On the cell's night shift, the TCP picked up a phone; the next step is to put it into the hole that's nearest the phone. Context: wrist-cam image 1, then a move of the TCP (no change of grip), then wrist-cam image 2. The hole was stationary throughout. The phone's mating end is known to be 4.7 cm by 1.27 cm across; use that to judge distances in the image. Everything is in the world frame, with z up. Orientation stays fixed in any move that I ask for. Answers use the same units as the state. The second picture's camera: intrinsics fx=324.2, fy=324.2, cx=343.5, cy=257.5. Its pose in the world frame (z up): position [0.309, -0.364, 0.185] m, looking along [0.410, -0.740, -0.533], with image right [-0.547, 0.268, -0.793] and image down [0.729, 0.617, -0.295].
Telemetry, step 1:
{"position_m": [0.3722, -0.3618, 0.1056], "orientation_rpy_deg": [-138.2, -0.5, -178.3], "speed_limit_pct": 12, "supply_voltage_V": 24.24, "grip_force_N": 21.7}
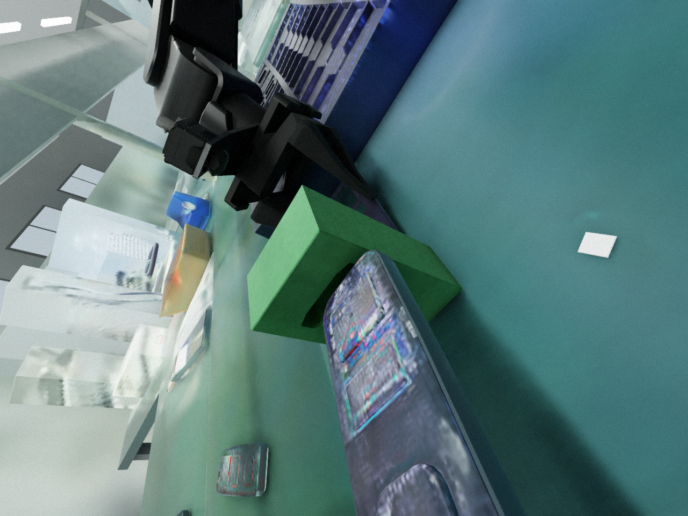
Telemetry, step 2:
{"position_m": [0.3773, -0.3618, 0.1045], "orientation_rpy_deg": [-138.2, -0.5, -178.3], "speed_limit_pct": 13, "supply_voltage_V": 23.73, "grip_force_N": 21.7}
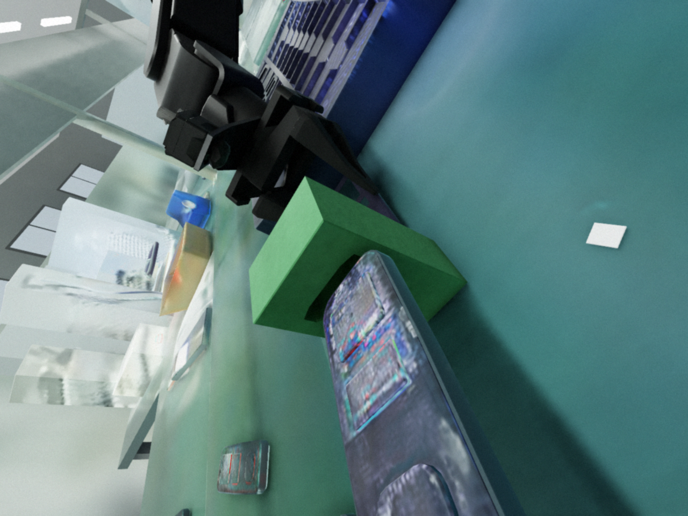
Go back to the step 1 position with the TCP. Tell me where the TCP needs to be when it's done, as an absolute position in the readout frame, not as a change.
[0.3722, -0.3618, 0.1056]
